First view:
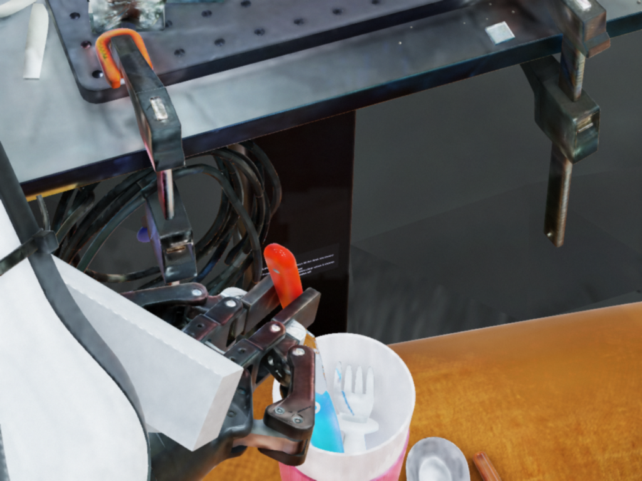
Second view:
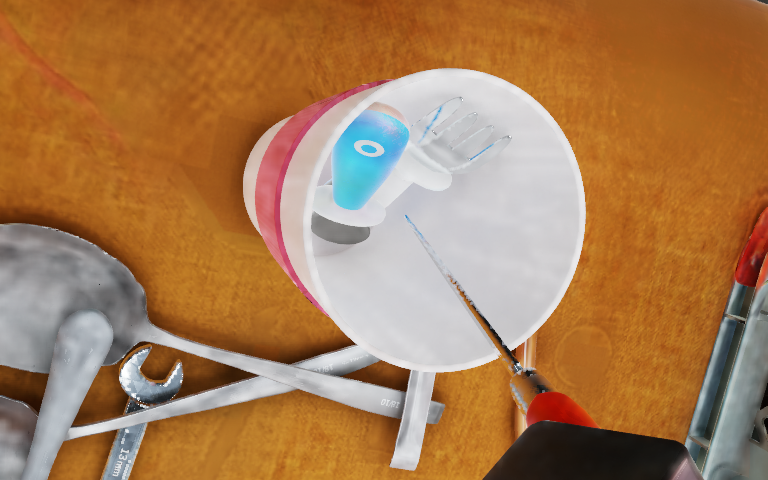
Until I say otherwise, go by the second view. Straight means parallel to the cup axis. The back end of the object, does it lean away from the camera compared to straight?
No

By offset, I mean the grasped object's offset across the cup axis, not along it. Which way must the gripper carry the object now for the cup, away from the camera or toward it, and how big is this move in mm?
Away from the camera, 16.2 mm.

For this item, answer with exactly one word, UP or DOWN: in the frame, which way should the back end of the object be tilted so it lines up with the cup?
UP
